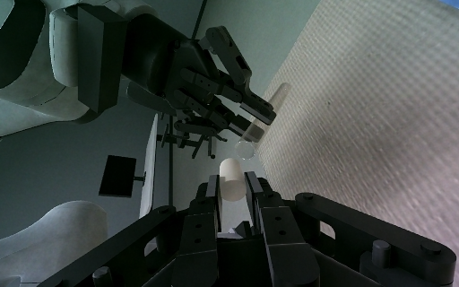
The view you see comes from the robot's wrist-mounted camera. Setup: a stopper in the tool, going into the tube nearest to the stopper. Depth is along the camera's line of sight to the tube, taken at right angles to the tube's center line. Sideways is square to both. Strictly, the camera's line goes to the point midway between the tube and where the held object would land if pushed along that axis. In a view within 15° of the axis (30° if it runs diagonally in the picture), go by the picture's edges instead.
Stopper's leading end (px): [230, 166]
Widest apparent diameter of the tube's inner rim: 19 px
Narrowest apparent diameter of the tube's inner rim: 15 px
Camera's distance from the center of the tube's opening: 21.1 cm
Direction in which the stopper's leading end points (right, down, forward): [-0.06, -0.47, 0.88]
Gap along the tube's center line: 34 mm
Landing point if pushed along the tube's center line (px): [244, 145]
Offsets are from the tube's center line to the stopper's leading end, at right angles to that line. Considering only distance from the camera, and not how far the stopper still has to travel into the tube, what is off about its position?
It is too close to the camera
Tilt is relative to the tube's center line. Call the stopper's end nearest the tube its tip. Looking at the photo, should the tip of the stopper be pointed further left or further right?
It should be pointed further right.
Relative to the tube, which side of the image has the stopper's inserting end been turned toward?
Left
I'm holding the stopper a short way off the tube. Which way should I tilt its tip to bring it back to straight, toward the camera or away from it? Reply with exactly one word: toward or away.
toward
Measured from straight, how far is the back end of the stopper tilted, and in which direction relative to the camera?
15°, toward the camera
